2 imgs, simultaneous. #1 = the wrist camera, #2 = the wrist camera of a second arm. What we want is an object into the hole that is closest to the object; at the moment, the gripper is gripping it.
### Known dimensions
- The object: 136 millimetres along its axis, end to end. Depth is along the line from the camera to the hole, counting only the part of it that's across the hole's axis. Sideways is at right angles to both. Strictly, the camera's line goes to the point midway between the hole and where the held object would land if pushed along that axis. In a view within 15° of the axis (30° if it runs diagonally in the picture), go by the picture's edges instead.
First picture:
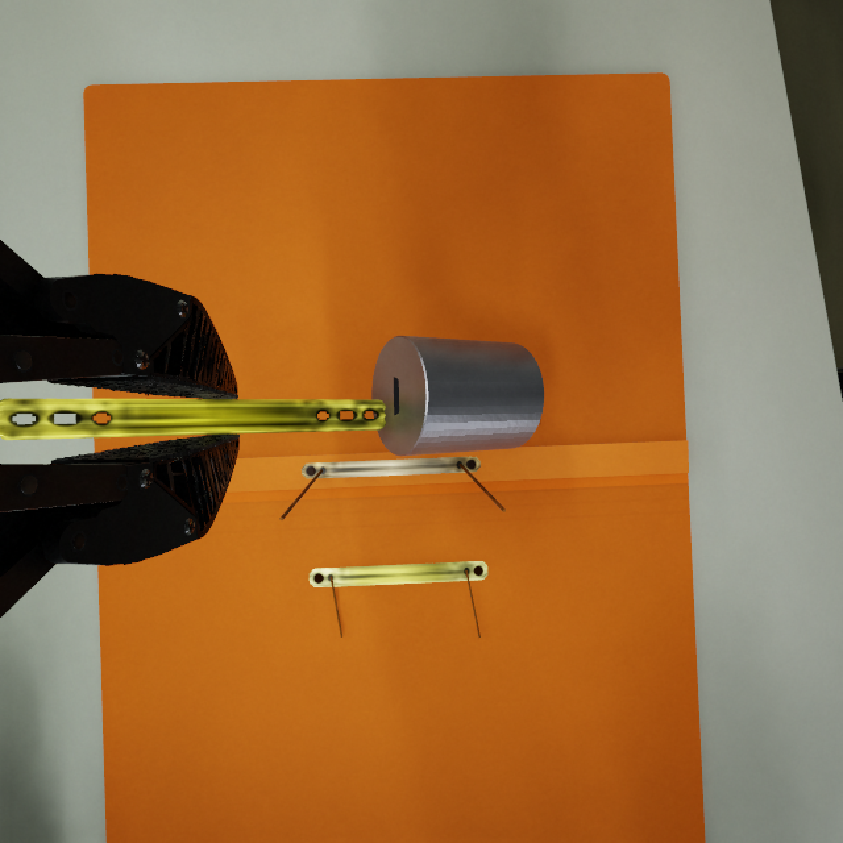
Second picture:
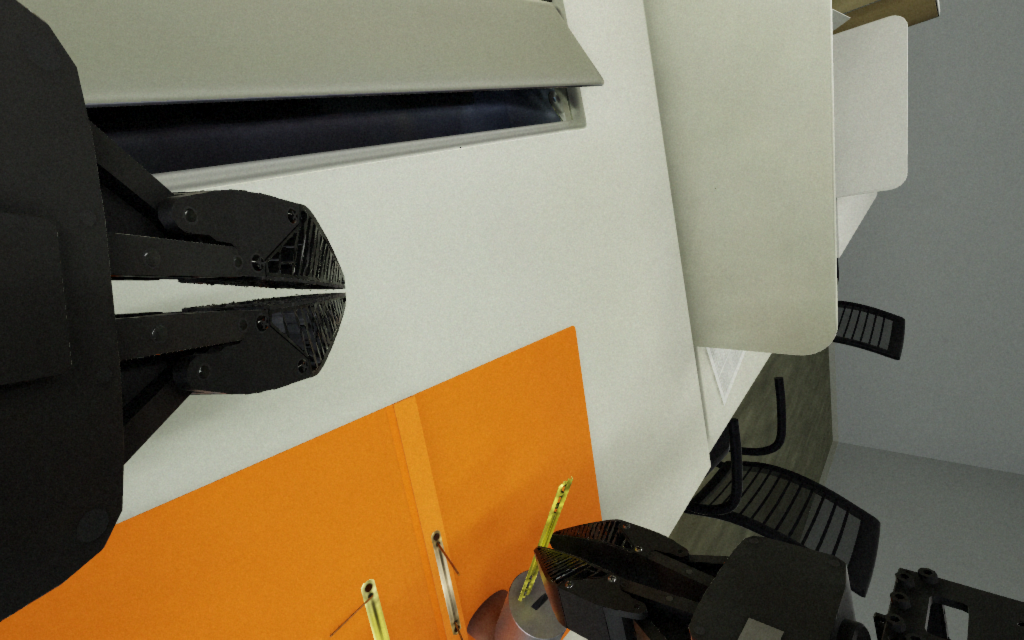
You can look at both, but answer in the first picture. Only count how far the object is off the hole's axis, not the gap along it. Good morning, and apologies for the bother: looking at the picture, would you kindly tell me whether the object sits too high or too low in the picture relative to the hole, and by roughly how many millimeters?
Too low, by 8 mm
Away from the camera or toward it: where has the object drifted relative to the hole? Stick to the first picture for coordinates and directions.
Away from it
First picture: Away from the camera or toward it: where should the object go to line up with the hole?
Toward it
